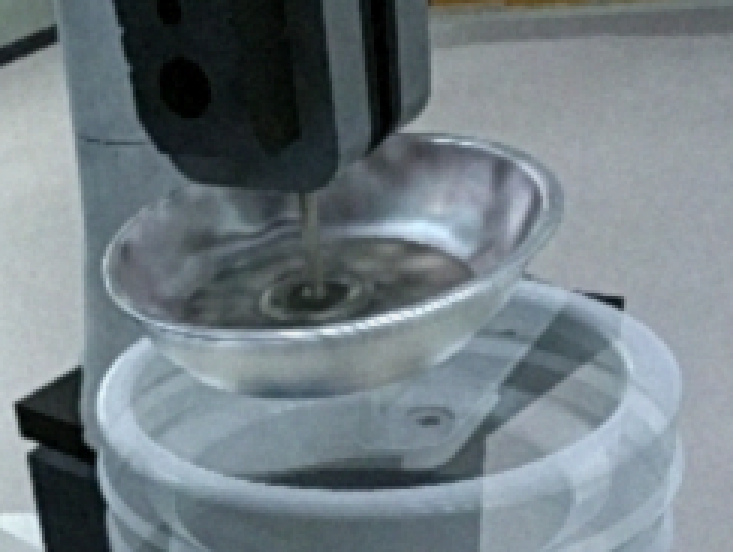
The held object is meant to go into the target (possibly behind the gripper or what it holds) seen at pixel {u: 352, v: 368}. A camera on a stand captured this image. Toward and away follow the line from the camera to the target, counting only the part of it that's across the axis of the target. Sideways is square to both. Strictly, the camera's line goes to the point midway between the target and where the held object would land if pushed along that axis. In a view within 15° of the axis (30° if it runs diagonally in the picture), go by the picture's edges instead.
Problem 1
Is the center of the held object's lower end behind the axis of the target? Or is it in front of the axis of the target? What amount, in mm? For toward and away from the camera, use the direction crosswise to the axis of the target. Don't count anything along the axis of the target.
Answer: 1.2 mm behind

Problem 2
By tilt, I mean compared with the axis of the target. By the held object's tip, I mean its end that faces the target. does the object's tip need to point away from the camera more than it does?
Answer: no

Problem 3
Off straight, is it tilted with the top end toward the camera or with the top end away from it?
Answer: Top toward

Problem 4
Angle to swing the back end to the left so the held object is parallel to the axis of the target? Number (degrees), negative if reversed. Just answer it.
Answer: -3

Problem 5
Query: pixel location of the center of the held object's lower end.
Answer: (319, 332)

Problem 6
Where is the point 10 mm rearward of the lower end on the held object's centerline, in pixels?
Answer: (312, 261)

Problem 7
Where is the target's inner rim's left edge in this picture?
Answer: (128, 382)

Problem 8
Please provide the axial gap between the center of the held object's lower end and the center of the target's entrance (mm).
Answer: 4.8

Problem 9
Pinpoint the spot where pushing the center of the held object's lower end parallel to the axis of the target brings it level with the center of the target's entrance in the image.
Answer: (320, 366)

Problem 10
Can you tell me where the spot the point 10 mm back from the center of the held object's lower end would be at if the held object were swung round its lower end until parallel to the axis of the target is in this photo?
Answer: (317, 256)
